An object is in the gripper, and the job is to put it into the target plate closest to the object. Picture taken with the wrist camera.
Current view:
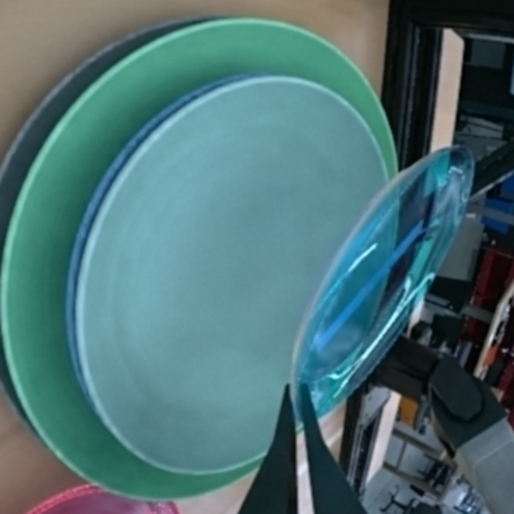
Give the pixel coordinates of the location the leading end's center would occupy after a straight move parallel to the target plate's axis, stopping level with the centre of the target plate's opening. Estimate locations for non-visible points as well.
(333, 264)

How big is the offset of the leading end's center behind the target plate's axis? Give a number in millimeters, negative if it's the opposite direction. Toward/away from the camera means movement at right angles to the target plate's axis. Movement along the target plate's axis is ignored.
30.4

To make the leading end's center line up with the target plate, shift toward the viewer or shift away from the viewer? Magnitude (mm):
30.4 mm toward

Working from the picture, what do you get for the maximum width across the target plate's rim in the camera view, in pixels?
403

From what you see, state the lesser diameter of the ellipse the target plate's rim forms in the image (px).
275

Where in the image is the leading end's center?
(374, 278)

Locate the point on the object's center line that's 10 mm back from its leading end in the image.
(390, 288)

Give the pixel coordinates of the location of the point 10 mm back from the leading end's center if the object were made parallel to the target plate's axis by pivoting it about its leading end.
(391, 285)

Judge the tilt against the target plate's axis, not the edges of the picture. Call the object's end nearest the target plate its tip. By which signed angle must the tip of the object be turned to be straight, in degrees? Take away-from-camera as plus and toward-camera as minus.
+9°

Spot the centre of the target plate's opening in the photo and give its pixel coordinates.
(285, 294)

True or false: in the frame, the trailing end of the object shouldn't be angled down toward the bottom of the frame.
True

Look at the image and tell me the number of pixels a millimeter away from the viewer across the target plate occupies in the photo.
1.3
